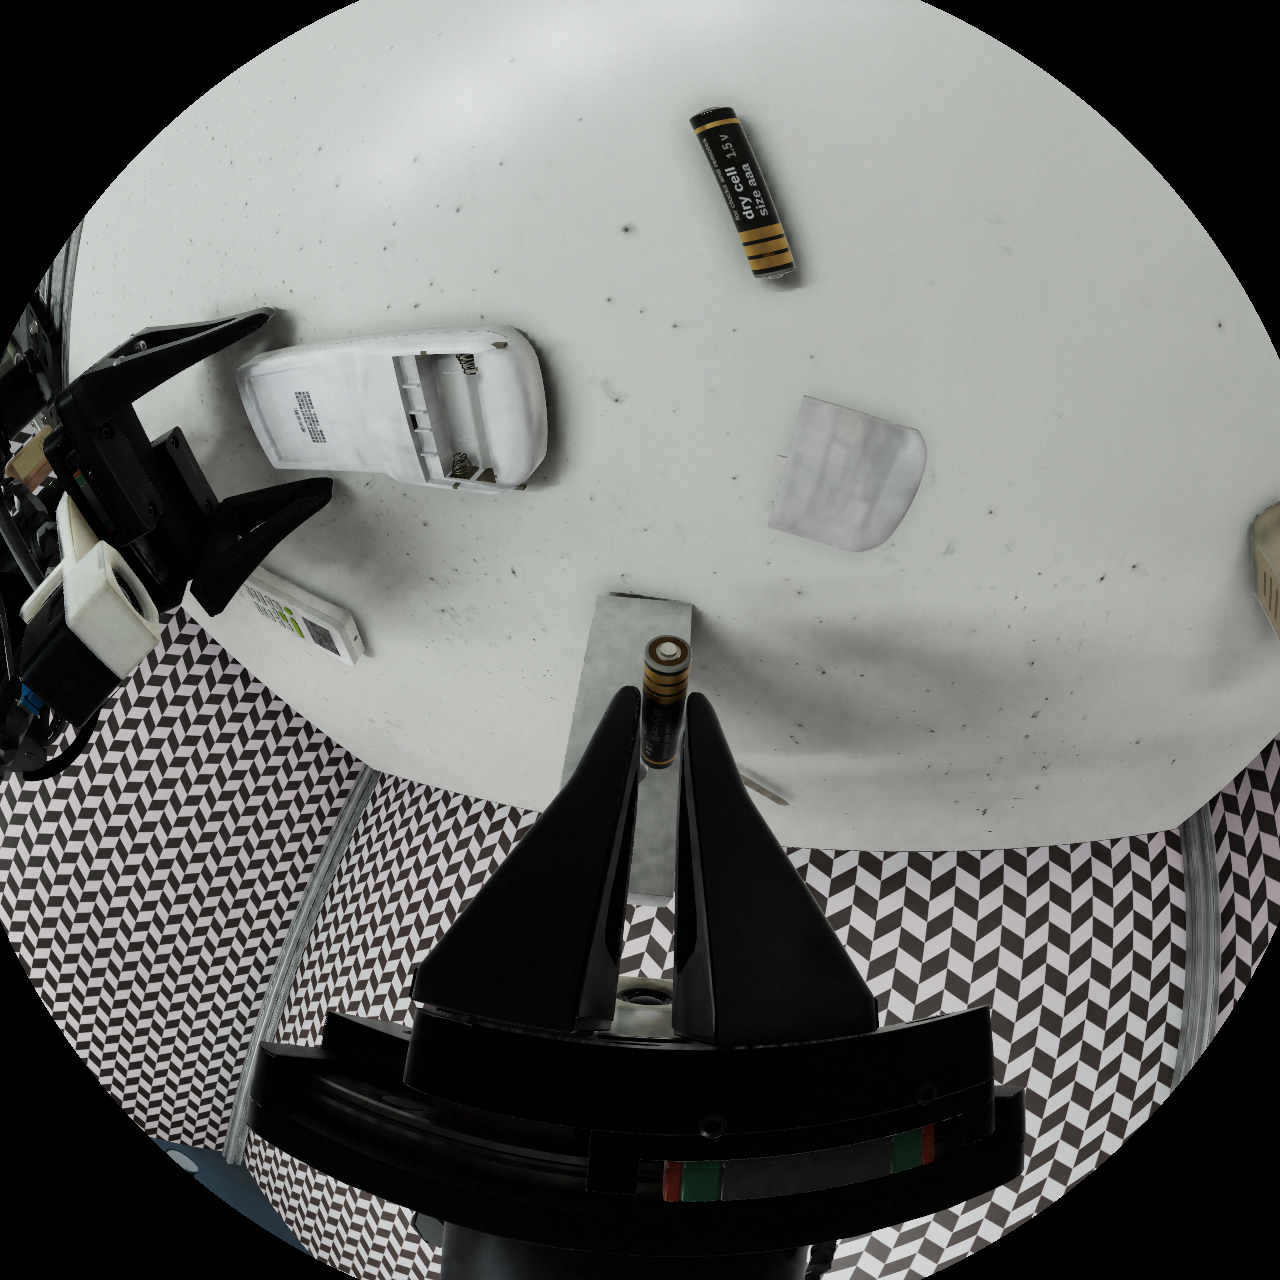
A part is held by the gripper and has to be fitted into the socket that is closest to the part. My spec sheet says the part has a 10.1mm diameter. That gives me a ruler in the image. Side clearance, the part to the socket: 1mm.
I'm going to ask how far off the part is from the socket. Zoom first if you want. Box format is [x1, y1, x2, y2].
[580, 680, 760, 860]
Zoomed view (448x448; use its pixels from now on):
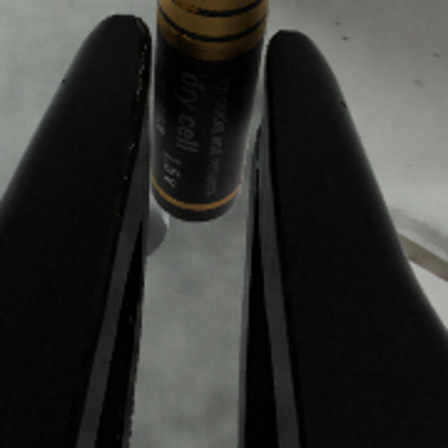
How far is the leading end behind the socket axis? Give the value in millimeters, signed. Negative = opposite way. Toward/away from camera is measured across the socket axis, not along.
-2.9
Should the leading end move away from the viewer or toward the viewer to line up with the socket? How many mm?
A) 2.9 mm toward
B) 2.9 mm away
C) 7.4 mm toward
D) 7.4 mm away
B
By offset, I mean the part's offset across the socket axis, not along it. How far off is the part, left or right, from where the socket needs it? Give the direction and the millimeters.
8.6 mm right
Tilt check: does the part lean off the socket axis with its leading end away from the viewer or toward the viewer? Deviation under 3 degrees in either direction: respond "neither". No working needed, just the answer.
Toward
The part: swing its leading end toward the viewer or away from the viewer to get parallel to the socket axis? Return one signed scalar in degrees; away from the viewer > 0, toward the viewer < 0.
+7.7
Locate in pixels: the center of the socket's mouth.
[120, 219]
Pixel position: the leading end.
[195, 188]
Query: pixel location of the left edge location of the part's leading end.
[150, 186]
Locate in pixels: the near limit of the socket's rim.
[116, 264]
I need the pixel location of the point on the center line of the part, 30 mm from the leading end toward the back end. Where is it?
[211, 21]
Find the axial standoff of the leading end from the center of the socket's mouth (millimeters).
18.3 mm
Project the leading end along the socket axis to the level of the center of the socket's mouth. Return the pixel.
[187, 245]
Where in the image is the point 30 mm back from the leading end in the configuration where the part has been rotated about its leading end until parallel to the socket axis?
[213, 58]
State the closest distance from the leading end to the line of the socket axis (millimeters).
9.1 mm
